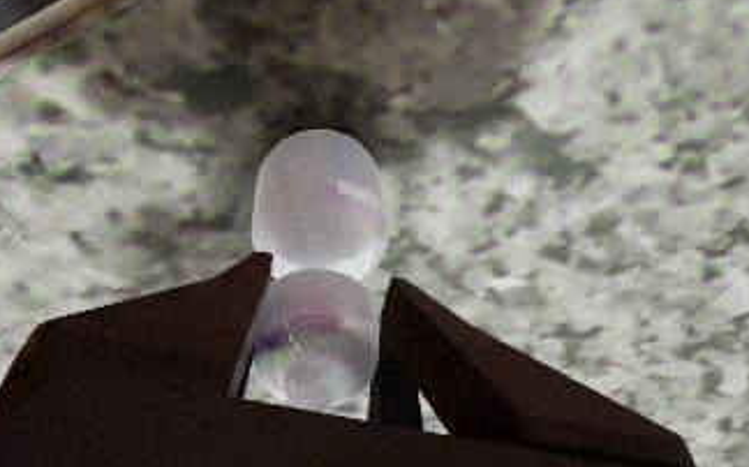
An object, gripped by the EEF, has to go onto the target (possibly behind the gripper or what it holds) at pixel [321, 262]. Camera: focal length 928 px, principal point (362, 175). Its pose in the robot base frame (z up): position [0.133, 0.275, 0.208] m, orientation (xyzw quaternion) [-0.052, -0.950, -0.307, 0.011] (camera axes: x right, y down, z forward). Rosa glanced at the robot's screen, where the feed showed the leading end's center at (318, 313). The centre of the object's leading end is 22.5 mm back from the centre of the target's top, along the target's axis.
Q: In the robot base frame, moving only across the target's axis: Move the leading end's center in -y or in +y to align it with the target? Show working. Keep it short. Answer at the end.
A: Move right ≈ 0.7 mm, along [-0.99, 0.10, 0.00]
Move away from the camera ≈ 7.3 mm, along [0.10, 0.99, 0.00]
y: 0.7 × 0.1 + 7.3 × 0.99 = 7.3 mm
=> +y
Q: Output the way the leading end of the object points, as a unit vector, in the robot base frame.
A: [-0.08, 0.03, -1.00]
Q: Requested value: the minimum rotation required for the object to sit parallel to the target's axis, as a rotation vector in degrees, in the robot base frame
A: [-2, -4, 0]
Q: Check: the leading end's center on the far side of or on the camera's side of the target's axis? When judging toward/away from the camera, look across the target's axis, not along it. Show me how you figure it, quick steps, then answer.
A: Leading end at (318, 313), target at (321, 262)
Gap along the axis ≈ 22.5 mm
Pushed straight on, it lands at (317, 235)
Its miss has a component of 27.5 px towards the camera
Scale that way ≈ 3.75 px/mm
Offset = 27.5 / 3.75 = 7.3 mm
=> camera's side
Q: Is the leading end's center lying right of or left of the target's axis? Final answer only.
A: left
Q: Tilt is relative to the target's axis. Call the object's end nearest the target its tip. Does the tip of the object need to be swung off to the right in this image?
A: No.
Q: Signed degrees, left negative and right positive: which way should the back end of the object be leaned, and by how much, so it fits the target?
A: +4°
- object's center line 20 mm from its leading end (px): (310, 397)
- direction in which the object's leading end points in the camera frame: [0.02, -0.57, 0.82]
